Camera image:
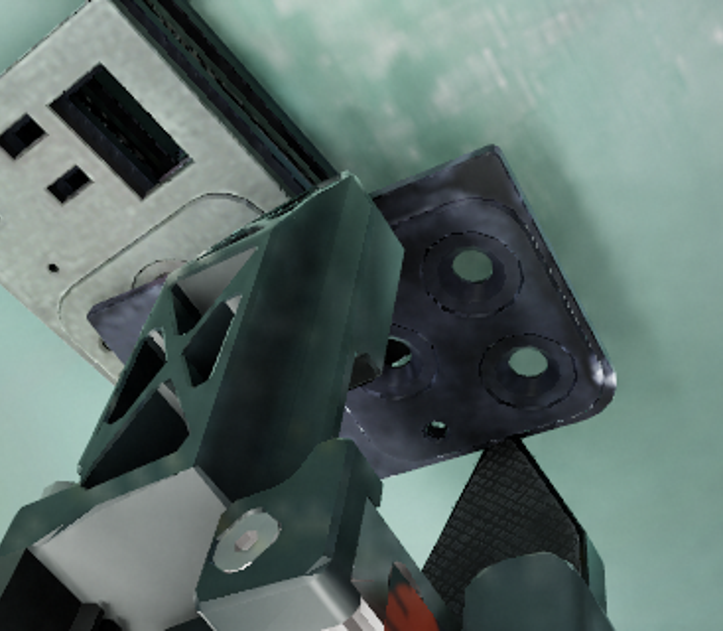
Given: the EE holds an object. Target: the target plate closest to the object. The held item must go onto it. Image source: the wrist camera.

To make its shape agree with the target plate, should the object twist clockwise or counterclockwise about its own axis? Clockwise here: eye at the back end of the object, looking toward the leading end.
counterclockwise

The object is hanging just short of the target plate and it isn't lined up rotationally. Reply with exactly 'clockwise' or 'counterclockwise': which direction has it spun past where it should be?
clockwise

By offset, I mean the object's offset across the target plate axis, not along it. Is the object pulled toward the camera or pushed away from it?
pulled

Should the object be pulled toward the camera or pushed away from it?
pushed

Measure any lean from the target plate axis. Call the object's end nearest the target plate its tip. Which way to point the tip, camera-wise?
Away from the camera.

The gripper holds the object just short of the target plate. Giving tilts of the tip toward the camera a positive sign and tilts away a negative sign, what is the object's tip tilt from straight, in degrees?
+2.6°

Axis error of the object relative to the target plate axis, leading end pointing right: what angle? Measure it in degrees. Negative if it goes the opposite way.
3.7

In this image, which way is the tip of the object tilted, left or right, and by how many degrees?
Right, 3.7 degrees

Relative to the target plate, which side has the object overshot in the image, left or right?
Right

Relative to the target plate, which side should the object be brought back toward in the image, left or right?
Left

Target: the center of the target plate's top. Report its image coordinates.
[214, 337]

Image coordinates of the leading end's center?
[356, 352]

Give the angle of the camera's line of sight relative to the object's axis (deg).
39.9°

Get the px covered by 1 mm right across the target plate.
6.0

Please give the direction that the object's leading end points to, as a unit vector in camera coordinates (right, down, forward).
[0.13, -0.59, 0.80]

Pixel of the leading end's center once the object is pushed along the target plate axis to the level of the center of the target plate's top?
[359, 336]

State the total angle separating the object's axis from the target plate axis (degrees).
4.6°
